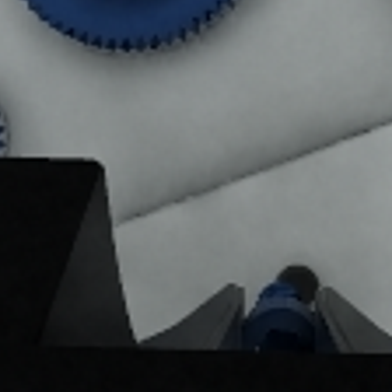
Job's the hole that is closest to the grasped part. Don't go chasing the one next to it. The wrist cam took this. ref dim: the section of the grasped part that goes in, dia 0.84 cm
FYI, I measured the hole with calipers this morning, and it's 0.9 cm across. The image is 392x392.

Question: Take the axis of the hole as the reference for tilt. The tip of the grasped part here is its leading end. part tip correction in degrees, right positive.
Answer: 3.6
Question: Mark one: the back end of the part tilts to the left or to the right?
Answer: right
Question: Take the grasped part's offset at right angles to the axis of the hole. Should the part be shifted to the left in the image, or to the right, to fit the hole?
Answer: It should be shifted to the right.
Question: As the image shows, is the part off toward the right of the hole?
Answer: No
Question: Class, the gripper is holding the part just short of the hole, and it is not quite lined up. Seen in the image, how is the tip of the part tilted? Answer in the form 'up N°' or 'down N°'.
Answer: up 4.0°
